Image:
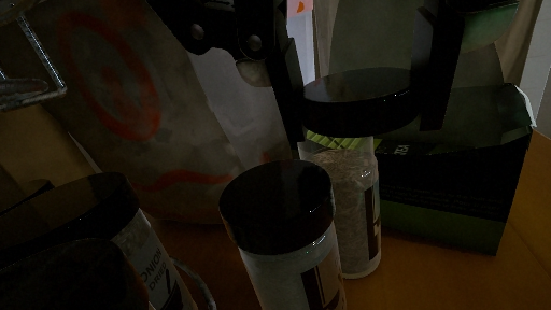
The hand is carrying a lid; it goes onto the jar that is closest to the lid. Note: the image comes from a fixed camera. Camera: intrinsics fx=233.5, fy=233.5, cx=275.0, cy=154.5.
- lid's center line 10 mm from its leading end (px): (354, 89)
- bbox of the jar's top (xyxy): [299, 144, 376, 181]
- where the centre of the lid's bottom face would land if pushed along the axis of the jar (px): (360, 178)

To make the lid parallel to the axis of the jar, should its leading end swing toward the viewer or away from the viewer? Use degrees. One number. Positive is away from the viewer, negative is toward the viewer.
-4

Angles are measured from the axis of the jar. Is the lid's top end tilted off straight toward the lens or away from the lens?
Toward the lens, 4 degrees.
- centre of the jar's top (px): (336, 160)
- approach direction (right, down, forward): [0.22, 0.88, 0.42]

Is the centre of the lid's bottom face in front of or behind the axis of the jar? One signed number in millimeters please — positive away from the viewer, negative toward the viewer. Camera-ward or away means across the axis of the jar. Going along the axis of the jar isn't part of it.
-19

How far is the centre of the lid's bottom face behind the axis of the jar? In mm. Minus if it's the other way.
-19

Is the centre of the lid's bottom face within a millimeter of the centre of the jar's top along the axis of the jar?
no
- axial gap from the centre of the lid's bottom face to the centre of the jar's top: 33 mm

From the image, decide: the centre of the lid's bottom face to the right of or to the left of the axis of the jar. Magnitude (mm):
right, 11 mm
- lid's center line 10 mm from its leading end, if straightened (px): (354, 88)
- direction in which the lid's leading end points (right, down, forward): [0.21, 0.85, 0.49]
